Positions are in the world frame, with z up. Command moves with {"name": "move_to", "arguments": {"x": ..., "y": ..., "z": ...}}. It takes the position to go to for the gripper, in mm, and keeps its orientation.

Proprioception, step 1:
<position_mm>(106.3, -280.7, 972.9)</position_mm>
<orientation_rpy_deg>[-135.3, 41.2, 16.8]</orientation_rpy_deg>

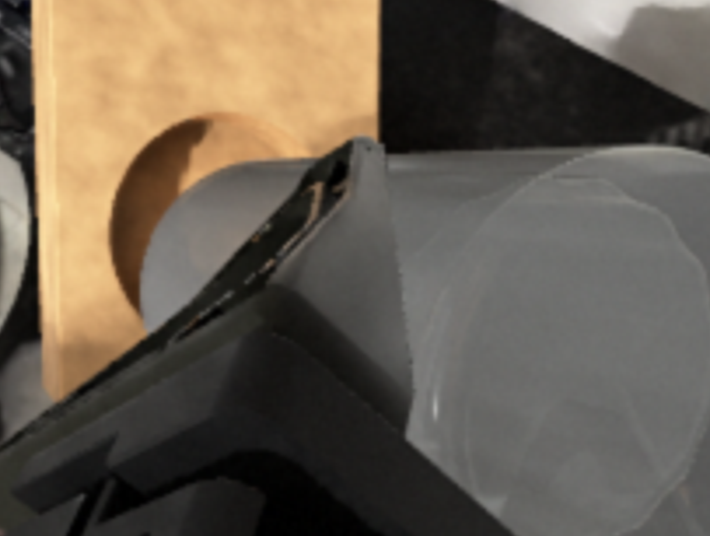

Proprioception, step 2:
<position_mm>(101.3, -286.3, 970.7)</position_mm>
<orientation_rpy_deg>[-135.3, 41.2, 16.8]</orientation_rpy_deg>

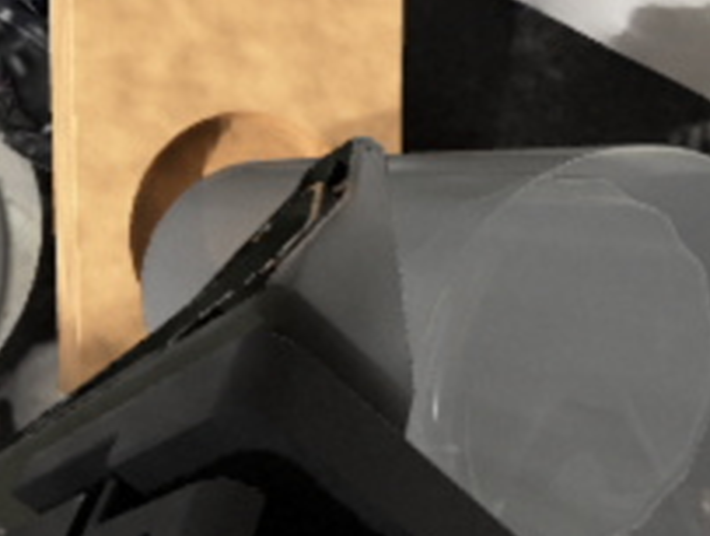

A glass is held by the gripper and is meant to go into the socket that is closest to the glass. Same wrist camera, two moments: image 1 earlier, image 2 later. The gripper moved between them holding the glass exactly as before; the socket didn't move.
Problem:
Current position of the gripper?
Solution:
(101.3, -286.3, 970.7)

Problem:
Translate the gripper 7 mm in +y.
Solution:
{"name": "move_to", "arguments": {"x": 101.3, "y": -279.3, "z": 970.7}}

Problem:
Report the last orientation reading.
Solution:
[-135.3, 41.2, 16.8]

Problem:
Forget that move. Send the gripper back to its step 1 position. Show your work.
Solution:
Now at (101.3, -286.3, 970.7)
Move by (5.0, 5.6, 2.2)
x: 101.3 + 5.0 = 106.3
y: -286.3 + 5.6 = -280.7
z: 970.7 + 2.2 = 972.9
Answer: {"name": "move_to", "arguments": {"x": 106.3, "y": -280.7, "z": 972.9}}
